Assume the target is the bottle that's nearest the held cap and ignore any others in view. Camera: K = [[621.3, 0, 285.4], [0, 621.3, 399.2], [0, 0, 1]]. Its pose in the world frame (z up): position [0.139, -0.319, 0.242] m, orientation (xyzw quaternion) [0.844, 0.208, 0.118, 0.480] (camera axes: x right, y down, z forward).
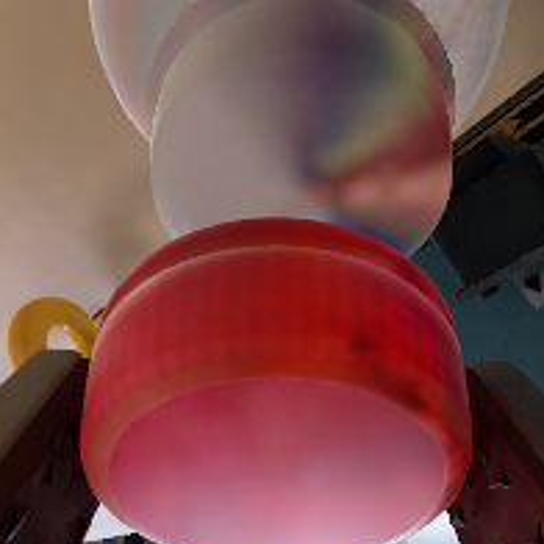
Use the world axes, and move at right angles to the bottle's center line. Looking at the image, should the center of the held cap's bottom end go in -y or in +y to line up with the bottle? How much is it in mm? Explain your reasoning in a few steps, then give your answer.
Move right ≈ 2.8 mm, along [0.88, 0.47, 0.00]
Move away from the camera ≈ -9.4 mm, along [0.47, -0.88, 0.00]
y: 2.8 × 0.47 + -9.4 × -0.88 = 9.6 mm
So: 9.6 mm +y
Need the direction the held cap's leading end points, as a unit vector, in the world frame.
[0.07, -0.15, -0.99]
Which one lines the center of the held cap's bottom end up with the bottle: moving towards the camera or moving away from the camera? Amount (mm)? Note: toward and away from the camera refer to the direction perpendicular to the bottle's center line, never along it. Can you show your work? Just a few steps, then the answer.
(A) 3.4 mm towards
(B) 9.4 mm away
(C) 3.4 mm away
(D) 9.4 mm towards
Leading end at (277, 365), bottle at (300, 199)
Gap along the axis ≈ 17.8 mm
Pushed straight on, it lands at (278, 254)
Its miss has a component of 55.2 px away from the camera
Scale that way ≈ 5.9 px/mm
Offset = 55.2 / 5.9 = 9.4 mm
So: D
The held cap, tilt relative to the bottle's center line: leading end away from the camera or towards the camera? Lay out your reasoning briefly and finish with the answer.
Leading end at (277, 365)
10 mm back along its center line: (277, 432)
If it were straight, that would be at (276, 440)
The difference has a component of 7.0 px towards the camera
At about 4.21 px/mm, that's 7.0 / 4.21 = 1.7 mm
Its back end leans asin(1.7 / 10) = 10° that way, so its leading end points away from the camera
So: away
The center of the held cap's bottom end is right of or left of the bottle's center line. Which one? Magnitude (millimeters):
2.8 mm left
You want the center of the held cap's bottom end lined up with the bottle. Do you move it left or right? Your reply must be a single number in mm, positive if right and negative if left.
2.8
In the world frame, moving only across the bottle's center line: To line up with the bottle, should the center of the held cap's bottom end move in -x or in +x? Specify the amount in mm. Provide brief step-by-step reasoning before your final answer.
Move right ≈ 2.8 mm, along [0.88, 0.47, 0.00]
Move away from the camera ≈ -9.4 mm, along [0.47, -0.88, 0.00]
x: 2.8 × 0.88 + -9.4 × 0.47 = -2.0 mm
So: 2.0 mm -x
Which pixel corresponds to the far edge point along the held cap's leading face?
(279, 464)
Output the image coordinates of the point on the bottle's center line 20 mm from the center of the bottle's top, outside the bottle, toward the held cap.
(302, 332)
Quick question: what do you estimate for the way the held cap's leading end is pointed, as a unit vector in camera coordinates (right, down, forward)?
[0.00, -0.76, 0.65]
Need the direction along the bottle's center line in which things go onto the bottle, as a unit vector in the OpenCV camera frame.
[0.00, -0.86, 0.51]
